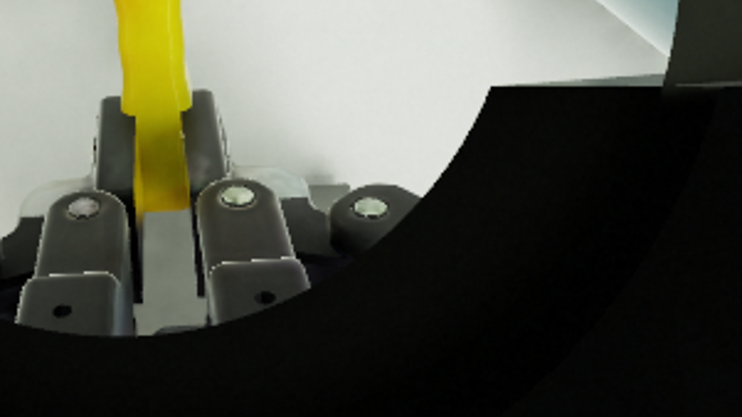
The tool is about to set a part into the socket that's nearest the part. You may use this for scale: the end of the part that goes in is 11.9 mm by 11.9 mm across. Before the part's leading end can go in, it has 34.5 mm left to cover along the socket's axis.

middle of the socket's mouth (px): (190, 351)
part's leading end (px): (164, 200)
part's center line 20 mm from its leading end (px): (157, 109)
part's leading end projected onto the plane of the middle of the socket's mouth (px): (177, 340)
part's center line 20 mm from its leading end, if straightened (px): (157, 109)
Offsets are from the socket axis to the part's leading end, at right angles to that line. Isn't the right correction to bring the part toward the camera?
Yes
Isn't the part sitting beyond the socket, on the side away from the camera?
Yes
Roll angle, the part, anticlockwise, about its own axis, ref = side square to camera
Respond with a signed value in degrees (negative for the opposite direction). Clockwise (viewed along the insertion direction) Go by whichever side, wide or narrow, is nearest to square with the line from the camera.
-4
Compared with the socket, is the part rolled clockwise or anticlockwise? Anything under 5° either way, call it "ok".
ok
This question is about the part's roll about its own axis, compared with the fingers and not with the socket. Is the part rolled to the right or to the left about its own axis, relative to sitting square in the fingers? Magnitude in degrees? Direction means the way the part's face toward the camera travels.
left, 3°
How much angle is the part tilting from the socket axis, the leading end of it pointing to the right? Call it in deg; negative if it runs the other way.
0
